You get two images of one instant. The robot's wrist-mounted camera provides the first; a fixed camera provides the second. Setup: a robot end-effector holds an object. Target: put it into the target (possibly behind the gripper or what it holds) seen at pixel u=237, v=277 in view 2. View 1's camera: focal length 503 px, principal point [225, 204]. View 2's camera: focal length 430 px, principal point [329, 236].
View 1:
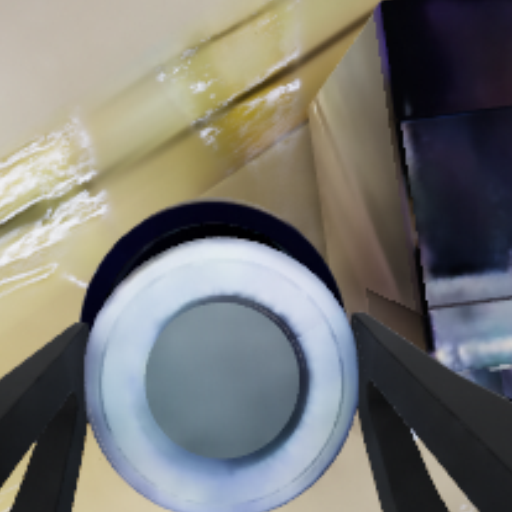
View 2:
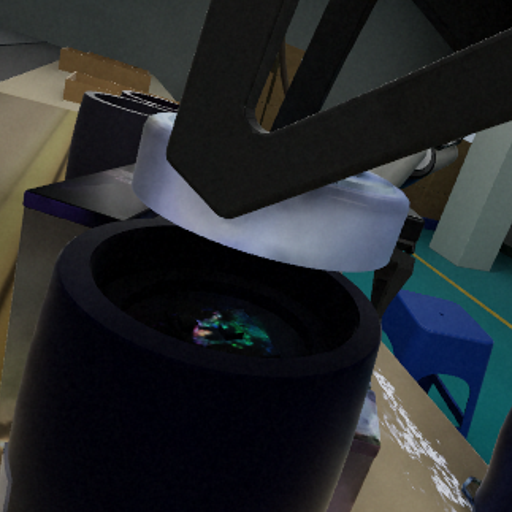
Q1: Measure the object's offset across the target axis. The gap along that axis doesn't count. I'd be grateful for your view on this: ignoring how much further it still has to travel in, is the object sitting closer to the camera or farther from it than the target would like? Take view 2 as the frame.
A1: farther

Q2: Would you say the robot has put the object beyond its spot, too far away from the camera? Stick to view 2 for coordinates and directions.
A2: Yes

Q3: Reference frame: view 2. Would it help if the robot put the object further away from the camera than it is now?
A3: No

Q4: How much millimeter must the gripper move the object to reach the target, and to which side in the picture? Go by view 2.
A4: 3.0 mm to the left

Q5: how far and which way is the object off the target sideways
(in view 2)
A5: 3.0 mm right
